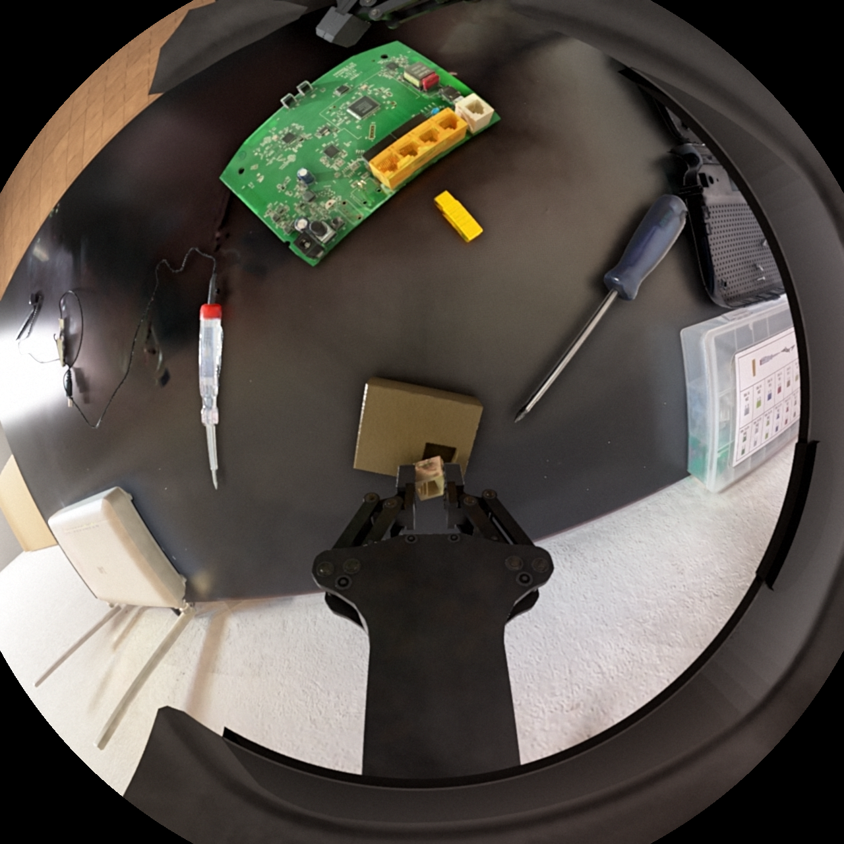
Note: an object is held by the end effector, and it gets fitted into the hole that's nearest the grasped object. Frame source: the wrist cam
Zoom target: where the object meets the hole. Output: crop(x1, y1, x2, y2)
crop(370, 410, 470, 510)
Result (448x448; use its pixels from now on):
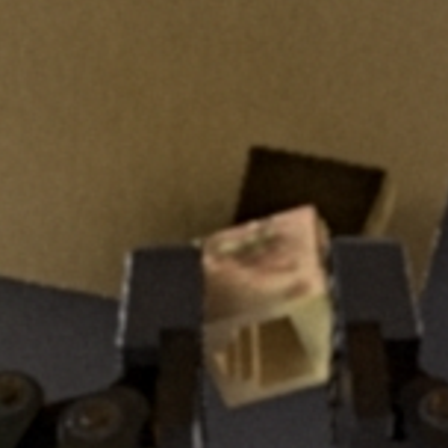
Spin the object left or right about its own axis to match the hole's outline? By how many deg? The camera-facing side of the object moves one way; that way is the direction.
right, 32 degrees
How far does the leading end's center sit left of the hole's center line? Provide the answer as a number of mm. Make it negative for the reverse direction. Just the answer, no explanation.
+5.8
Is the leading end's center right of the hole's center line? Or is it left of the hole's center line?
left
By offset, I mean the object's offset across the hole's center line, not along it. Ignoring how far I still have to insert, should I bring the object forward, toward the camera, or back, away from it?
I should bring it forward.
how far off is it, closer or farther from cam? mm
farther, 4.3 mm
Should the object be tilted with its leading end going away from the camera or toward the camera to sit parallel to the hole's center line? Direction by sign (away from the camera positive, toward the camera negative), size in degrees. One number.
+13
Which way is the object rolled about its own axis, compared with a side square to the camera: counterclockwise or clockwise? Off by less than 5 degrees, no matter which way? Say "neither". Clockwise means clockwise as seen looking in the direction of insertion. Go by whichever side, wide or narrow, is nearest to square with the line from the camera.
counterclockwise
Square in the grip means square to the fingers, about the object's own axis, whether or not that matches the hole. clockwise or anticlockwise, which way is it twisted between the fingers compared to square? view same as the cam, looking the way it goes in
anticlockwise
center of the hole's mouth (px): (312, 213)
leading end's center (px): (270, 263)
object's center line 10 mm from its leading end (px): (273, 317)
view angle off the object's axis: 40 degrees
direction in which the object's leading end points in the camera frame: [-0.02, -0.52, 0.85]
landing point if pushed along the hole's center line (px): (269, 248)
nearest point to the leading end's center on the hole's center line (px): (314, 227)
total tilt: 13 degrees
